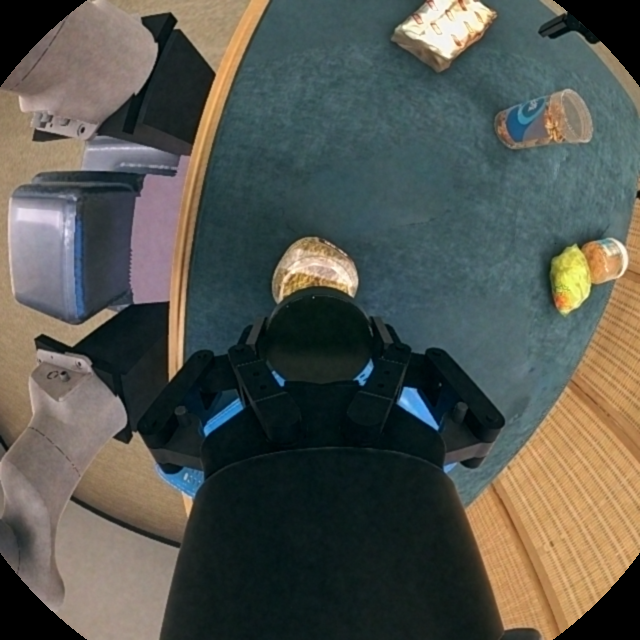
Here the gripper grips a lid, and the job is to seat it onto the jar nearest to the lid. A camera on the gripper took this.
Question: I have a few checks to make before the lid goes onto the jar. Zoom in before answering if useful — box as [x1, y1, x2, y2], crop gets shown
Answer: [240, 230, 410, 400]
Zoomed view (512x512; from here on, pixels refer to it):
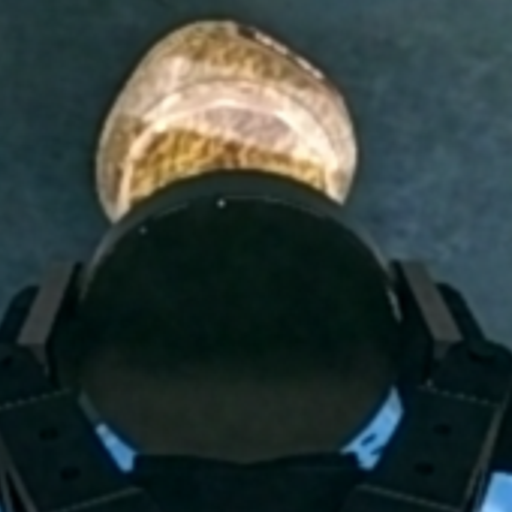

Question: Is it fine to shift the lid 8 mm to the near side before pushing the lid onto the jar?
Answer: Yes. It's already straight, so go ahead.

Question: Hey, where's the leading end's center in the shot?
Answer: [237, 313]

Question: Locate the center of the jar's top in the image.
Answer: [228, 210]

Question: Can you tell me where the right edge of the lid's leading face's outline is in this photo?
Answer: [389, 303]

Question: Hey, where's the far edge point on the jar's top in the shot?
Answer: [236, 310]

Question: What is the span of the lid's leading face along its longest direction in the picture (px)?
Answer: 304 px

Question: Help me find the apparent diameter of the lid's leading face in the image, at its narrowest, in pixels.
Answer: 270 px

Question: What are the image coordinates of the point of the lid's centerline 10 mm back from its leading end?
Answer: [238, 336]

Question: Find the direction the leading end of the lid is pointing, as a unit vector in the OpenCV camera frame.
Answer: [-0.02, -0.41, 0.91]

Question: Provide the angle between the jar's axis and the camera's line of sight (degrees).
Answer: 19.3 degrees

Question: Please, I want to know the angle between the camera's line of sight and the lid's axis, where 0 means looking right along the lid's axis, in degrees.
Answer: 27.1 degrees

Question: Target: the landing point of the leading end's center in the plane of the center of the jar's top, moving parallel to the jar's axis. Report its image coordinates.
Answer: [231, 237]

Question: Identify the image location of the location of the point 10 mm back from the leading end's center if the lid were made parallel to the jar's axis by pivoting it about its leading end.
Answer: [239, 335]

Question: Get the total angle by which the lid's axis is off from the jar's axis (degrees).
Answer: 1.2 degrees
